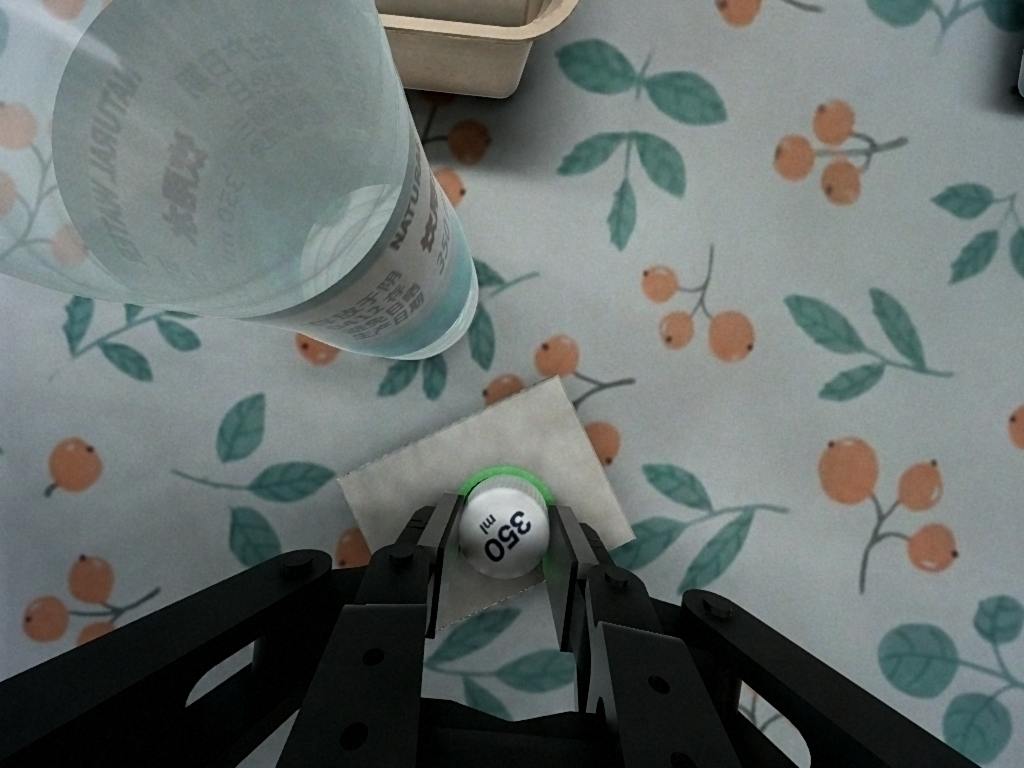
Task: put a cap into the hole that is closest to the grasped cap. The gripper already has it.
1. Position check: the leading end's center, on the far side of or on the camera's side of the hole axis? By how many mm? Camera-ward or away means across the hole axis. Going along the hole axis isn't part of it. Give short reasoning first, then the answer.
Leading end at x=505, y=515, hole at x=504, y=519
Gap along the axis ≈ 2.3 mm
Pushed straight in, it lands at x=505, y=512
Its miss has a component of 7.0 px towards the camera
Scale that way ≈ 2.76 px/mm
Offset = 7.0 / 2.76 = 2.5 mm
Final answer: 2.5 mm to the camera's side
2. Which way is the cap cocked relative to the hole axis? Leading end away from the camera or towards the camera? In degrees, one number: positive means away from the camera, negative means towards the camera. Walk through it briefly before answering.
If it were straight, the cap would be seen about 21° from end-on
It's seen about 23° from end-on
Its rear end leans 23 - 21 = 2° away from the camera, so its leading end points towards the camera
Final answer: -2
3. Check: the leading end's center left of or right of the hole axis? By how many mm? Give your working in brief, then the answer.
Leading end at x=505, y=515, hole at x=504, y=519
Gap along the axis ≈ 2.3 mm
Pushed straight in, it lands at x=505, y=512
Its miss has a component of 1.3 px right
Scale that way ≈ 2.76 px/mm
Offset = 1.3 / 2.76 = 0.5 mm
Final answer: 0.5 mm right
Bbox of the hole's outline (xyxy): [459, 474, 548, 564]
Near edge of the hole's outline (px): x=507, y=474
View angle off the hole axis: 22°
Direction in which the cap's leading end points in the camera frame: [0.03, -0.04, 1.00]
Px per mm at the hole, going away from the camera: 2.8
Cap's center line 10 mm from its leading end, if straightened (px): x=504, y=527
